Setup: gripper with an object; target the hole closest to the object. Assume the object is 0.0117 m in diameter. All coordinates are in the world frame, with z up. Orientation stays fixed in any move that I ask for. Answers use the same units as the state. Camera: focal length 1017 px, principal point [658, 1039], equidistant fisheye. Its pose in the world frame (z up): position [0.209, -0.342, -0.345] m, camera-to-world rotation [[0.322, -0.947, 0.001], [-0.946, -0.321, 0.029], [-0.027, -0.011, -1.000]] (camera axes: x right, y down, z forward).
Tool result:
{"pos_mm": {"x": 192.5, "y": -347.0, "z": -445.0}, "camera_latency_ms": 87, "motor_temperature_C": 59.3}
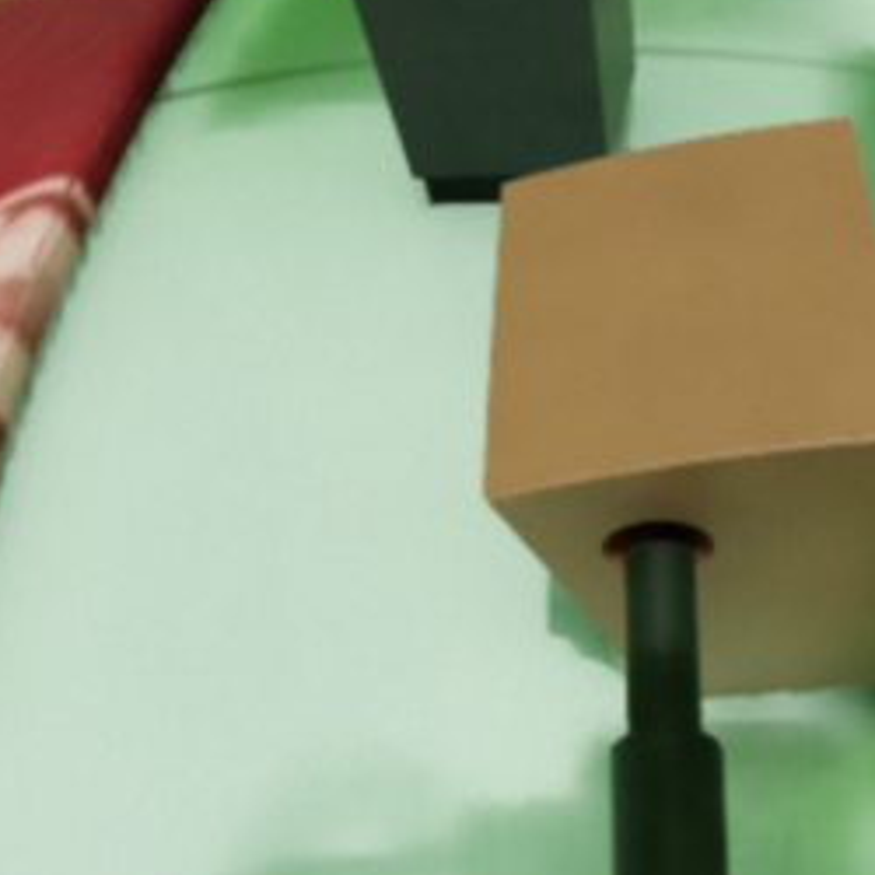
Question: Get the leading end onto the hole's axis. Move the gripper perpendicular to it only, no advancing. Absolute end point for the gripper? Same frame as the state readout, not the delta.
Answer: {"x": 192.4, "y": -346.9, "z": -450.5}
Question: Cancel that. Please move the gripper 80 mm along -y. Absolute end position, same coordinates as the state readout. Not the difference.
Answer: {"x": 192.5, "y": -427.0, "z": -445.0}
